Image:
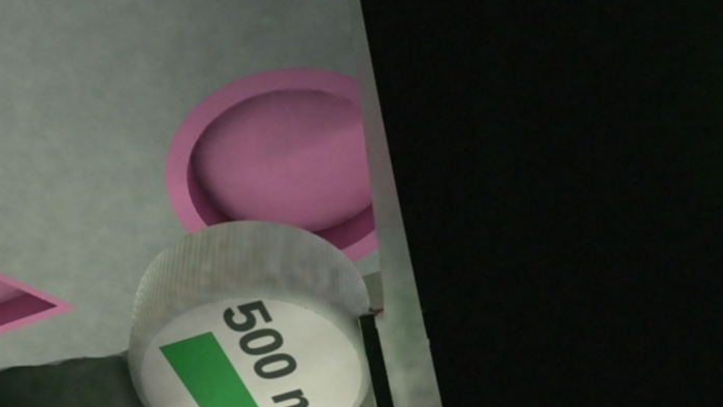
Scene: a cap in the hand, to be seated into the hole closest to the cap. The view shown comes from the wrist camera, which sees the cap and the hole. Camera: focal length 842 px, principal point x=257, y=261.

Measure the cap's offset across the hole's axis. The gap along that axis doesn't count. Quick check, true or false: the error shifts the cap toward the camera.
True
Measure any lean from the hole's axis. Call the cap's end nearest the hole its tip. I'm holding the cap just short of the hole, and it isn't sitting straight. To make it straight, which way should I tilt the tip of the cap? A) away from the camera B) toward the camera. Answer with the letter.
B
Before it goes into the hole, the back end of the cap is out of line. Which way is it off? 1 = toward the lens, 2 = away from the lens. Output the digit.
1
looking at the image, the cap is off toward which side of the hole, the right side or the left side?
the left side
